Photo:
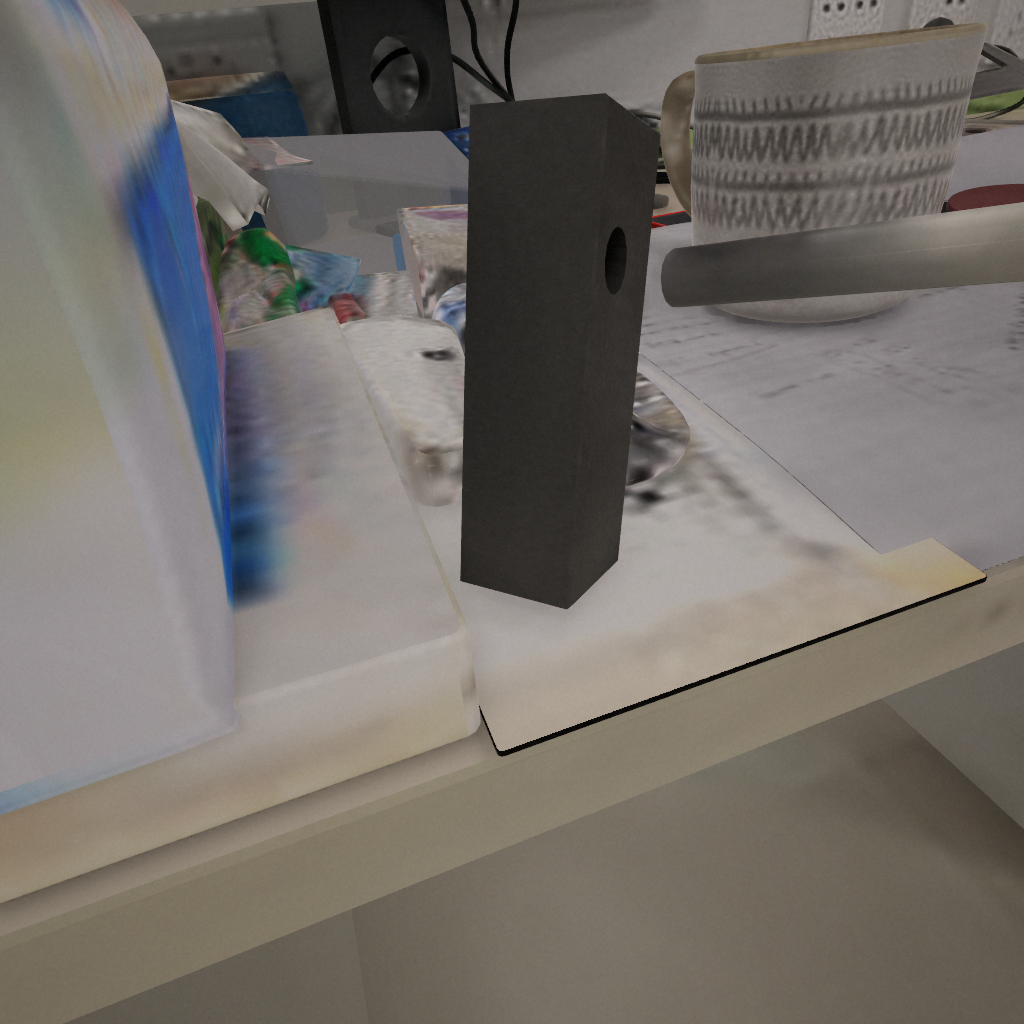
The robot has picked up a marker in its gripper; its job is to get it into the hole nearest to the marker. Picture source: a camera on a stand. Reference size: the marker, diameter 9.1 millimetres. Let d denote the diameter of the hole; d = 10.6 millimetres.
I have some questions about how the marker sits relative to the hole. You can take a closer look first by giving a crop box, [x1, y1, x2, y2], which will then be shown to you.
[560, 100, 970, 510]
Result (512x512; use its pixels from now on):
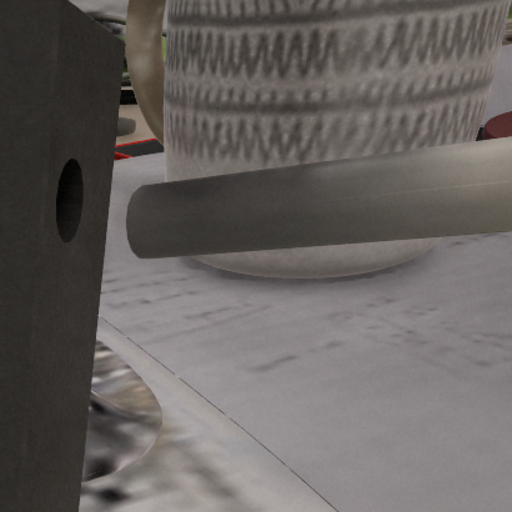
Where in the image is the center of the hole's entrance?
(70, 201)
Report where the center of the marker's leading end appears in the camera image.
(138, 223)
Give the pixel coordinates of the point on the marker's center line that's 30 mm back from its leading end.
(400, 196)
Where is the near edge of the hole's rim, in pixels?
(56, 200)
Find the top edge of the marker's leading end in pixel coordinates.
(138, 185)
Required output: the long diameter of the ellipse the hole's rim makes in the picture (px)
84 px
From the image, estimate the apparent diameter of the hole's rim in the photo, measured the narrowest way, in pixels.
27 px
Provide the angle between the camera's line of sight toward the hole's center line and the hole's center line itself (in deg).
70°
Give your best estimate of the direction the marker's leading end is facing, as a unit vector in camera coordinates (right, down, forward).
[-0.79, -0.11, 0.61]
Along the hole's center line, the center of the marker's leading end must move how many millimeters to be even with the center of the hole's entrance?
9.5 mm
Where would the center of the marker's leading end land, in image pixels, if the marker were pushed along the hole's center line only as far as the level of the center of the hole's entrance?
(68, 221)
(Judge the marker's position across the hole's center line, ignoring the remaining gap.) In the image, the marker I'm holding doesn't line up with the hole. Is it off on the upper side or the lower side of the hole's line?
lower
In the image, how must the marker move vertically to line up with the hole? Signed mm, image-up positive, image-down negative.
+2.5 mm
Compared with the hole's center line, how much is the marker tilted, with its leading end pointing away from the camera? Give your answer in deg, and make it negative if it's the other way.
10
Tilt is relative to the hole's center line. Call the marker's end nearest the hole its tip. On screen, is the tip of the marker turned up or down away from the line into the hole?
down
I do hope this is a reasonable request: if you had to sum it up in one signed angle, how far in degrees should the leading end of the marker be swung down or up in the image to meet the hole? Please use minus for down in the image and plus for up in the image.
+7°
